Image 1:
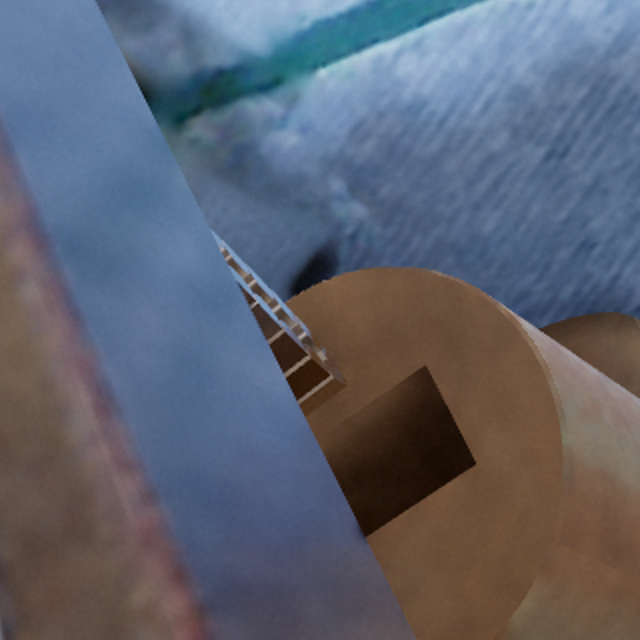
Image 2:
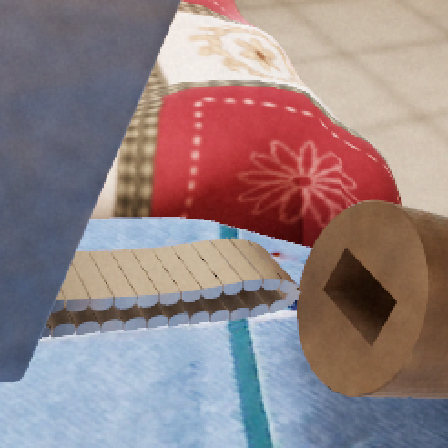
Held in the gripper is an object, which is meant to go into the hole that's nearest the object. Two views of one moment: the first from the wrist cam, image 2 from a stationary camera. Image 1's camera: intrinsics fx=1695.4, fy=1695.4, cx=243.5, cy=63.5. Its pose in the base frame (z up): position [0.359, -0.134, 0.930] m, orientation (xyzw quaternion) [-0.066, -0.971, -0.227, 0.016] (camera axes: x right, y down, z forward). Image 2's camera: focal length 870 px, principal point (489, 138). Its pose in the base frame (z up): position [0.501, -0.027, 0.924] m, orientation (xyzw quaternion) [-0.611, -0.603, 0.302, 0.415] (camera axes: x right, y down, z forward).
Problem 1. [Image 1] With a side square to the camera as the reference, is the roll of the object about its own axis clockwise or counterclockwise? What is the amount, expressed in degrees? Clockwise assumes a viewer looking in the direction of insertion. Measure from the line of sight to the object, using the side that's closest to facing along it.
Clockwise, 17°

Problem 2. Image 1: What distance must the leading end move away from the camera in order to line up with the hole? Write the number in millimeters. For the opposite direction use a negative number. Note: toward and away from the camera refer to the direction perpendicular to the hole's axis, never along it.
2.1

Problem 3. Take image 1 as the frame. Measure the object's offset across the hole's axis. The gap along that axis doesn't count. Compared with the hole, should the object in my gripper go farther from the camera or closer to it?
It should go farther from the camera.

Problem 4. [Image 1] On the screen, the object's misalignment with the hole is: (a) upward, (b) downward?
(b) downward

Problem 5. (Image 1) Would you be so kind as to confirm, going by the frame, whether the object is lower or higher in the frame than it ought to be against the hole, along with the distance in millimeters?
Lower, 0.8 mm

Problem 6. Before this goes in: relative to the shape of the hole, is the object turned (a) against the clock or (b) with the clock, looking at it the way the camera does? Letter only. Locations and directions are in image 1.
a

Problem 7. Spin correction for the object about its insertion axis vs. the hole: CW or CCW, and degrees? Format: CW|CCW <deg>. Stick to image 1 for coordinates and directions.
CW 7

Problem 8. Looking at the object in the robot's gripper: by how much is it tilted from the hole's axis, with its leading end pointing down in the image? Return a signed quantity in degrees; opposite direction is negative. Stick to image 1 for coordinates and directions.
13

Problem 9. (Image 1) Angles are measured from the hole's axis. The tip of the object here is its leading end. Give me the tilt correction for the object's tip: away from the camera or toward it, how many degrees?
Away from the camera, 9°

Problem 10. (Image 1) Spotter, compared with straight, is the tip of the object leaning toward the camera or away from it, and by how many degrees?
Toward the camera, 9°
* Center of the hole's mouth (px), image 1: (362, 472)
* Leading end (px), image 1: (260, 438)
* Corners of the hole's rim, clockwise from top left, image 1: (255, 481), (425, 364), (476, 463), (297, 582)
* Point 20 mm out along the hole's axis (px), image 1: (252, 424)
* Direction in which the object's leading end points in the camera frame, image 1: [0.54, 0.61, 0.58]
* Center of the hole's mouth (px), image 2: (358, 295)
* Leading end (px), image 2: (281, 273)
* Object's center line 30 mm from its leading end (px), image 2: (121, 285)
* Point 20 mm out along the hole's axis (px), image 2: (282, 285)
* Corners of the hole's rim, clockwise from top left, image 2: (346, 247), (397, 301), (371, 347), (322, 289)
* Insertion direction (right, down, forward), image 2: [0.63, 0.23, 0.74]
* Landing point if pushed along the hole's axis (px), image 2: (361, 285)
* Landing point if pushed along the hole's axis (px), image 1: (376, 488)
